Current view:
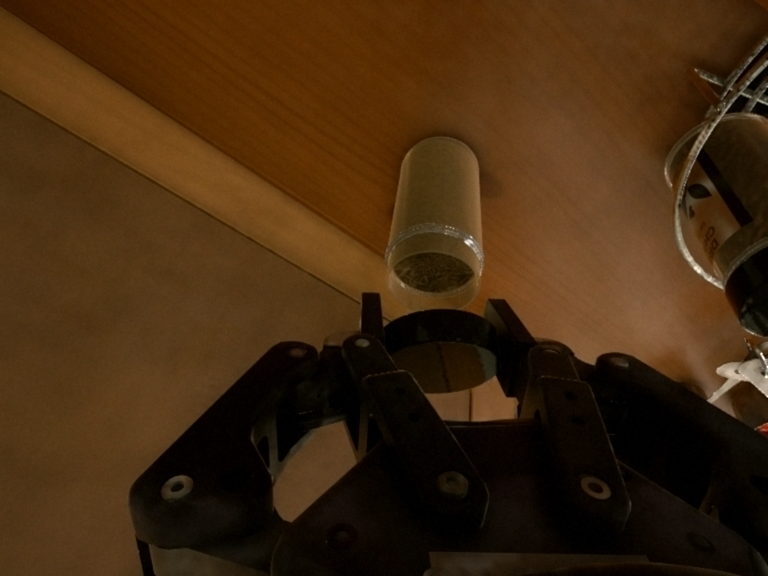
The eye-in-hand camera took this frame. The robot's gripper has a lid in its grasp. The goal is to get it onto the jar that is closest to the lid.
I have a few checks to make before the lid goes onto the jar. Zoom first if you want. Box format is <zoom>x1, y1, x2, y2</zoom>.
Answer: <zoom>300, 210, 520, 430</zoom>
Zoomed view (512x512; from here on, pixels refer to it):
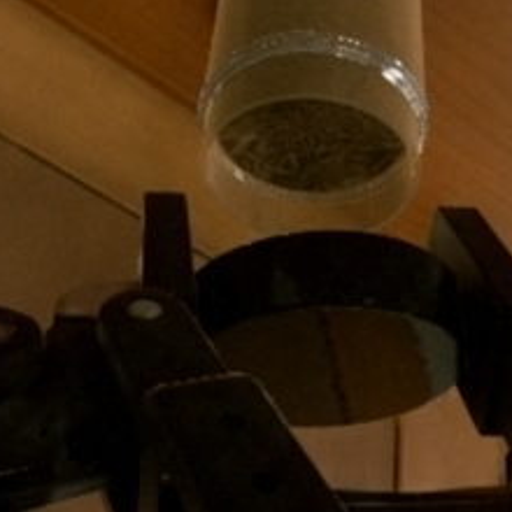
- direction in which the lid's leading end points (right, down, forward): [0.00, -0.81, 0.59]

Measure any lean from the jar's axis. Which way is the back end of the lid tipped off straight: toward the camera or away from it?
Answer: The back end is tipped away from the camera.

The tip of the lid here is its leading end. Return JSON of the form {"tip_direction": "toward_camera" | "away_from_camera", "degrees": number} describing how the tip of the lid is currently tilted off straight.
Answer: {"tip_direction": "toward_camera", "degrees": 7}
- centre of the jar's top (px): (308, 174)
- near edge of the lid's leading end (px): (325, 228)
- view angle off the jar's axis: 47°
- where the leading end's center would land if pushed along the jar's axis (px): (323, 173)

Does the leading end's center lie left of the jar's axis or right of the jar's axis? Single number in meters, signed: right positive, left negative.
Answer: 0.003

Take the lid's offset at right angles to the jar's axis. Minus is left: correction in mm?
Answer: -3 mm
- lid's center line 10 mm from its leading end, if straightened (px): (315, 356)
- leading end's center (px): (317, 304)
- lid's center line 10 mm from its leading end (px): (322, 360)
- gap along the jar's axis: 0.029 m
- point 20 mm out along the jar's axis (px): (302, 260)
